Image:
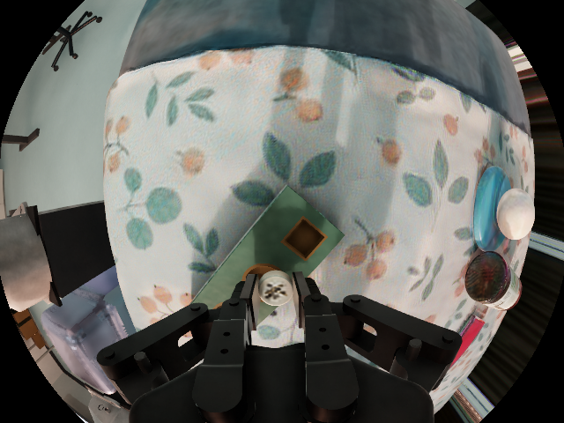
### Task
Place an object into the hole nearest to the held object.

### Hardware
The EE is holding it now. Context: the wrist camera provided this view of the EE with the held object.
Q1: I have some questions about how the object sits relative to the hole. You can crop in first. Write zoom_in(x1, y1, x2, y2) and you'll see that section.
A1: zoom_in(230, 240, 330, 340)
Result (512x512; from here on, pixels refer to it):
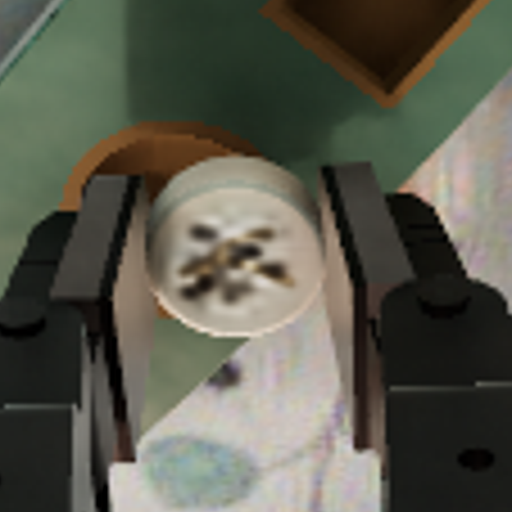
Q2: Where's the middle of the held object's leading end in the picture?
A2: [235, 232]
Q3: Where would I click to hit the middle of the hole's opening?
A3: [176, 224]
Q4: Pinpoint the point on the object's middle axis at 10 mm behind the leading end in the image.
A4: [236, 262]
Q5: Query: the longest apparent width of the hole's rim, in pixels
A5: 200 px
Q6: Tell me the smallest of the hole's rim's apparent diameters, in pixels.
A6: 169 px
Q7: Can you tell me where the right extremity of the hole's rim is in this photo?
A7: [276, 226]
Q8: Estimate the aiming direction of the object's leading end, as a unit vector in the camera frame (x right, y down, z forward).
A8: [-0.03, -0.04, 1.00]
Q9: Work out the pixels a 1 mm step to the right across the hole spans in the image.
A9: 7.0
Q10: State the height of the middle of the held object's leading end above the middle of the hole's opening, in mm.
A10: 4.8 mm
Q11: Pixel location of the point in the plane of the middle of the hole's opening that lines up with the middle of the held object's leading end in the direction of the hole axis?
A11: [235, 216]
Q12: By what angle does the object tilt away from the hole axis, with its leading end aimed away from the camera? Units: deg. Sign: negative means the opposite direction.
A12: 6
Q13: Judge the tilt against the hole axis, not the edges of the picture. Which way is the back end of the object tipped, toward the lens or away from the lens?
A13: Toward the lens
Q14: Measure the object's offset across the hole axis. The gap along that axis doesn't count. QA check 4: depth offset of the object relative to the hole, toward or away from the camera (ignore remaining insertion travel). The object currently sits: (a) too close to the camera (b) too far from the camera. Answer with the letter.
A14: a
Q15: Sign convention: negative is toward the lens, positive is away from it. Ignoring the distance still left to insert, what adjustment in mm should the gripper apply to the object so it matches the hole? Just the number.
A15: 1.6
